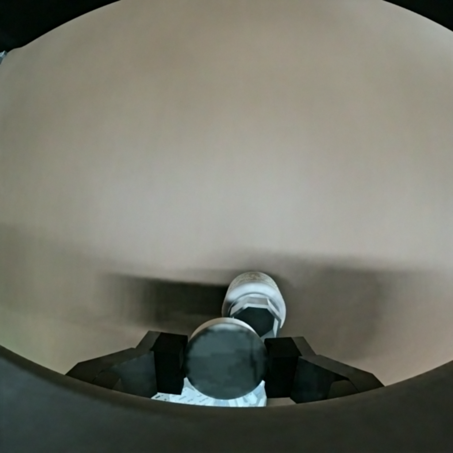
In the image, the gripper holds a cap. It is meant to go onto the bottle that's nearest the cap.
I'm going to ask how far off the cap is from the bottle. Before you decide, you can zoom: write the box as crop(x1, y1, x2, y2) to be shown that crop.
crop(110, 270, 280, 440)
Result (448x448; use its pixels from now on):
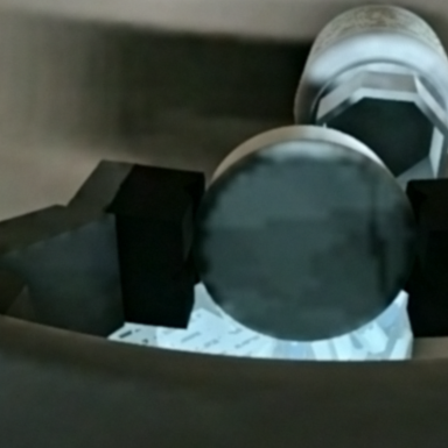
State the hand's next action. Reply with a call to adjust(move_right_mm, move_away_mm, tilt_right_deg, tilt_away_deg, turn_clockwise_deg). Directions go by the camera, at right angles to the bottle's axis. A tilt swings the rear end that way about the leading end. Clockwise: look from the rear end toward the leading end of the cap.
adjust(11.4, -6.4, -7, 14, 0)
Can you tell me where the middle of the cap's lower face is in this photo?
(301, 218)
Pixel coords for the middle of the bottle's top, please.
(380, 153)
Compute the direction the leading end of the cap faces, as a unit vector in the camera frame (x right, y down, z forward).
[-0.04, 0.24, 0.97]
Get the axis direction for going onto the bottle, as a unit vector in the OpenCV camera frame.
[0.09, 0.01, 1.00]
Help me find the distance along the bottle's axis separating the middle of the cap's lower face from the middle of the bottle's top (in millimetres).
13 mm
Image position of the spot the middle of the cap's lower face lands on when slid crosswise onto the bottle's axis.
(382, 188)
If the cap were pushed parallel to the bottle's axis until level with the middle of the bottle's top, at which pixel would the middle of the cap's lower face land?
(309, 181)
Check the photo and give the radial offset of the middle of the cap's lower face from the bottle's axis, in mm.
13 mm
